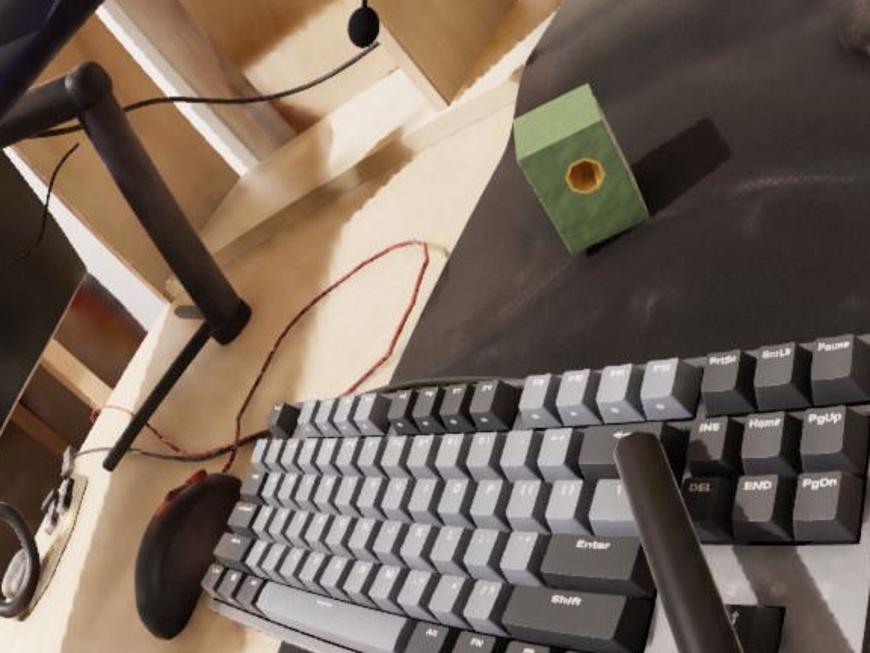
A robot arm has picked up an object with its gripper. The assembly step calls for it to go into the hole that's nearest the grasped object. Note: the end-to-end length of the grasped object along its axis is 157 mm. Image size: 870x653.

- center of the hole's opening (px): (585, 176)
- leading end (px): (636, 445)
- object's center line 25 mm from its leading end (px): (658, 507)
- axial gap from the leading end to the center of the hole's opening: 185.6 mm
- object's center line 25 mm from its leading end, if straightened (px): (653, 508)
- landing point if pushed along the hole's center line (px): (568, 173)
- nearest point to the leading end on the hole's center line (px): (662, 447)

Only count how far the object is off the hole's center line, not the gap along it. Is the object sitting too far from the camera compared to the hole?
No

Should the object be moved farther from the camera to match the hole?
Yes

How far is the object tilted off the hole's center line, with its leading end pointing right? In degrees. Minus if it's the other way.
-3

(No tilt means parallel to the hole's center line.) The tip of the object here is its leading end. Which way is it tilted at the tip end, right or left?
left
